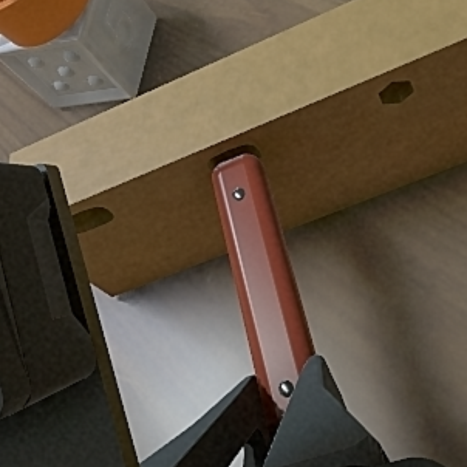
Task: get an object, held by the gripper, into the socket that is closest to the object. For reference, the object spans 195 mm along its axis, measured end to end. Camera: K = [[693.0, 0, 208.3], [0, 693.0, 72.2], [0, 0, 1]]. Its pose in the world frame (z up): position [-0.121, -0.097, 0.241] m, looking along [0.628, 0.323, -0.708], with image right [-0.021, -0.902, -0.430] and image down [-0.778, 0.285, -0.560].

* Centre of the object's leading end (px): (235, 161)
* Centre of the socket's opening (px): (233, 159)
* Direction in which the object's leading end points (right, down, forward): [-0.20, -0.80, 0.57]
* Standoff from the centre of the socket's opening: 3.6 mm
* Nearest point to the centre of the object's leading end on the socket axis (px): (235, 168)
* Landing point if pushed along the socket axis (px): (233, 152)

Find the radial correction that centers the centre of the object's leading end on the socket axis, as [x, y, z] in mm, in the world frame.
[-0.2, 1.5, -3.7]

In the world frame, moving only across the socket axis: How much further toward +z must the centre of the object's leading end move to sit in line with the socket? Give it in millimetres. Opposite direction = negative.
-3.7

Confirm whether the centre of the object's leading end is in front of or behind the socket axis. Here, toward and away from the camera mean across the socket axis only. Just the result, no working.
In front

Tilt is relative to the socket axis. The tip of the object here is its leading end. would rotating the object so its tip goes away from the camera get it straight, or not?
yes

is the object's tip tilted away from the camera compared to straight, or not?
no

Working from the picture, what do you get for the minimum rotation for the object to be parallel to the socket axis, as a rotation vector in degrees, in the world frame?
[-1, 7, 1]
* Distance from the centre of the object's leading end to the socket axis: 4.0 mm
